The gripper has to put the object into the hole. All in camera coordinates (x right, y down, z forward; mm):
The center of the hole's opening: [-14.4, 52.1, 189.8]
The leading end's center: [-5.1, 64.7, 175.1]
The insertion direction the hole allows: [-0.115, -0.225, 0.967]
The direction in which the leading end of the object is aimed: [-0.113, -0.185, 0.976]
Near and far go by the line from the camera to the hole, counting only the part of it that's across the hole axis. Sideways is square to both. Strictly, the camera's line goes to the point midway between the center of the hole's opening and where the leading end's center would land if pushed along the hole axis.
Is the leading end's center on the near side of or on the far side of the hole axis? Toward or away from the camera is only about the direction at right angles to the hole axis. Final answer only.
Far side
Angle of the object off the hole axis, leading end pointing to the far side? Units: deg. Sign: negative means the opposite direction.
2
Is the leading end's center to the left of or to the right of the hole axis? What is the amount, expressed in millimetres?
Right, 6 mm
